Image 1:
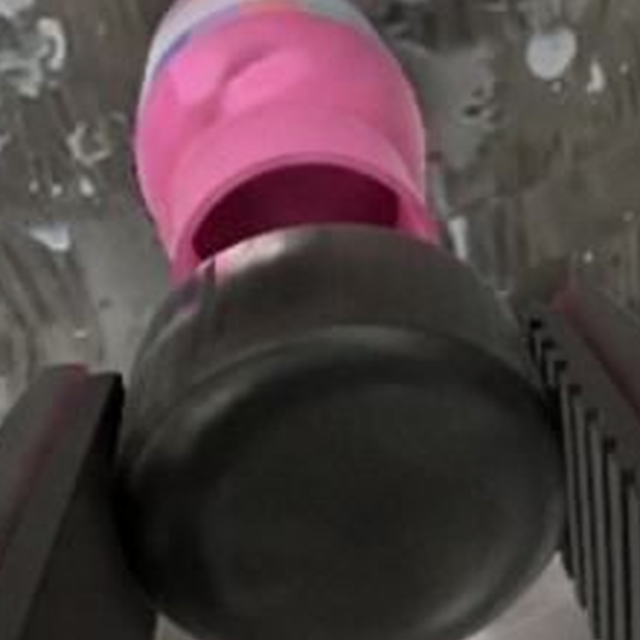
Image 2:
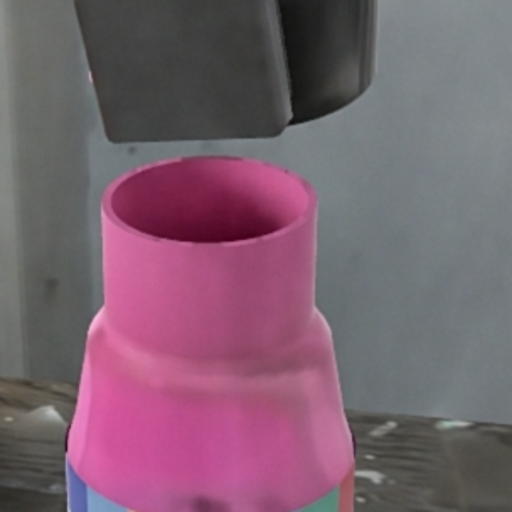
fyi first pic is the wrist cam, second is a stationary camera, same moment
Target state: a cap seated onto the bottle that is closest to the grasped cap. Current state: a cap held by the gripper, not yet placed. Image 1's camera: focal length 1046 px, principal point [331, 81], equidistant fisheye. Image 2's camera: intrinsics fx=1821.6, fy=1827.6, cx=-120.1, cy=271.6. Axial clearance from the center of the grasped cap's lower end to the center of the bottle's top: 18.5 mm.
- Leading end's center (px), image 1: [330, 403]
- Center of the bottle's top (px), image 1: [308, 279]
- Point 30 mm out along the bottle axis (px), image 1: [347, 450]
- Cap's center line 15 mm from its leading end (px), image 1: [343, 511]
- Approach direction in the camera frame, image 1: [-0.12, -0.27, 0.96]
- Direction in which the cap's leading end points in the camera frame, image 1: [-0.07, -0.28, 0.96]
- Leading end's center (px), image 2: [231, 70]
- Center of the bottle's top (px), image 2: [208, 199]
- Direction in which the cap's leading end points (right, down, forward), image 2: [0.10, 0.86, 0.50]
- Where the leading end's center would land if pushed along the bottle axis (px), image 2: [230, 203]
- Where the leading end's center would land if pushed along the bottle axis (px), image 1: [309, 306]

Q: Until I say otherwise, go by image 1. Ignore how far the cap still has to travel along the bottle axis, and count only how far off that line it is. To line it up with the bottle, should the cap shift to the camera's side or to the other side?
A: the camera's side

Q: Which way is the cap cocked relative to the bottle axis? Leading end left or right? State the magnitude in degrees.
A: Right, 3.1 deg

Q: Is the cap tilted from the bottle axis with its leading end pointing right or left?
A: Right

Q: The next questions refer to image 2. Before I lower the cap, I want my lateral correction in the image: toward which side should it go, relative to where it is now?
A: The left.
